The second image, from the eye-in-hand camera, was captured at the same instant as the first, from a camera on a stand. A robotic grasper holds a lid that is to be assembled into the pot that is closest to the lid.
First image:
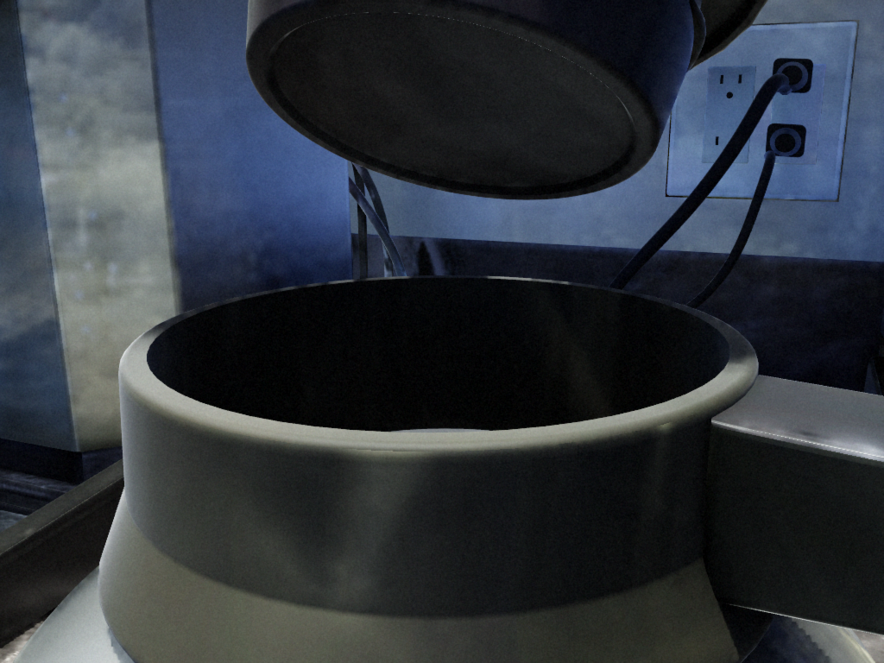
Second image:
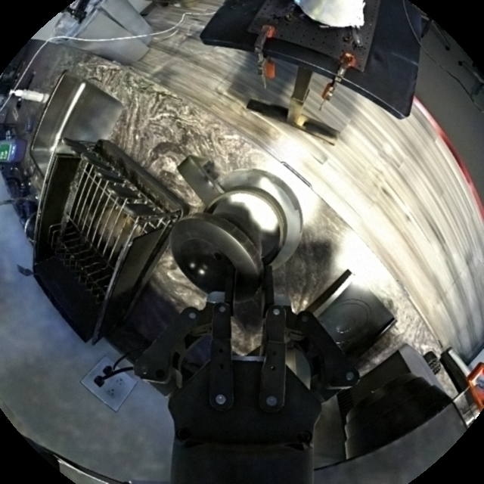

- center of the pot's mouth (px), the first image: [438, 330]
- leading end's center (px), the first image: [449, 121]
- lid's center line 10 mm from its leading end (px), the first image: [461, 63]
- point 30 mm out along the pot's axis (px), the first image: [436, 146]
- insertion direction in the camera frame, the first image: [0.01, 0.97, 0.25]
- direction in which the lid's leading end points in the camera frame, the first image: [-0.20, 0.96, -0.19]
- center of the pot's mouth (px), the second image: [239, 234]
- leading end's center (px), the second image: [231, 241]
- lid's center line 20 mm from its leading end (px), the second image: [221, 252]
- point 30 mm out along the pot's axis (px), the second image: [234, 240]
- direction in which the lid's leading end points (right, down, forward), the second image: [0.45, -0.55, 0.71]
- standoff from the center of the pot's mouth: 33.7 mm
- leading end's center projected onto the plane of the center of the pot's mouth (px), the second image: [237, 233]
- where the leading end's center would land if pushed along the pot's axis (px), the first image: [450, 330]

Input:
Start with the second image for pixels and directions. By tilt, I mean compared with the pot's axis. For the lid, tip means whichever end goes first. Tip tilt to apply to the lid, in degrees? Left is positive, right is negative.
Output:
+18°

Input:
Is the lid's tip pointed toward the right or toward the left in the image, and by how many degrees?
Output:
Toward the right, 18°

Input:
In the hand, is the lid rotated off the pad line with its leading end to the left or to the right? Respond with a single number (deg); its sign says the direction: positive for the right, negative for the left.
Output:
25

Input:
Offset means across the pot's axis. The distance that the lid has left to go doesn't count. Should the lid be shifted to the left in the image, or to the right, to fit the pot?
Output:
It should be shifted to the right.

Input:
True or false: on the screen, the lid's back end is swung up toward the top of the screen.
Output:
False

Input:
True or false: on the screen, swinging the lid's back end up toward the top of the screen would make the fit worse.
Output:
False

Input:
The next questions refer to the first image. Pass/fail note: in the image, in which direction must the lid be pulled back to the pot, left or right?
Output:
Left
